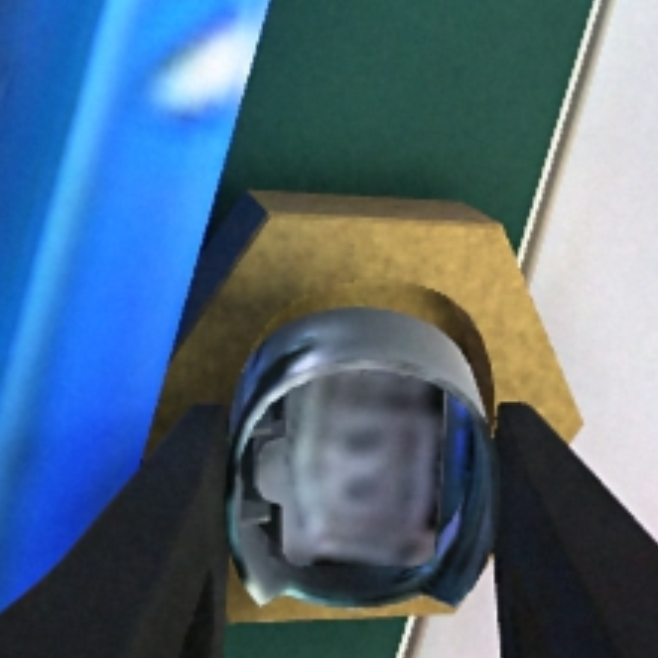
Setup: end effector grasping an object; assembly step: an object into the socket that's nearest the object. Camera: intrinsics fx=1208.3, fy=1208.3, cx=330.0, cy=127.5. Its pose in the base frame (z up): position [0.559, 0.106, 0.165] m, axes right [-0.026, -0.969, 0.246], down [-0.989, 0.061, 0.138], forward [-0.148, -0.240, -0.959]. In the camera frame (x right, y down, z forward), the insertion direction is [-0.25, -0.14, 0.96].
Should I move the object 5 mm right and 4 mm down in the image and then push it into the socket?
Not yet. Swing the object's rear end 12.0° right and 5.1° up in the image, pivoting on its leading end. Then make that move, and slide it straight in.
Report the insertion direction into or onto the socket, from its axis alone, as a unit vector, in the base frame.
[0.00, 0.00, -1.00]
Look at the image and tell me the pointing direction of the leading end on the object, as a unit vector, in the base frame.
[0.08, -0.21, -0.97]
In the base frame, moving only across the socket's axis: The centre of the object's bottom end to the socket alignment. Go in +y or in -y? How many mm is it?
4 mm -y
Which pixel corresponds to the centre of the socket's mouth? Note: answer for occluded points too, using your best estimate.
[366, 424]
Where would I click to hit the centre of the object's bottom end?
[355, 437]
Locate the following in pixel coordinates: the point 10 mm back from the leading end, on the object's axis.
[361, 489]
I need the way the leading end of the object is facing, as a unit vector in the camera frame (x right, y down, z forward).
[-0.04, -0.23, 0.97]
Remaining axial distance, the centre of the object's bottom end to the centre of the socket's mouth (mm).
12 mm
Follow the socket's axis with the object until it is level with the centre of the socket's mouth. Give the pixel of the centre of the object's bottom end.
[327, 397]
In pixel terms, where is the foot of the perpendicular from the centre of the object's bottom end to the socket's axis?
[398, 466]
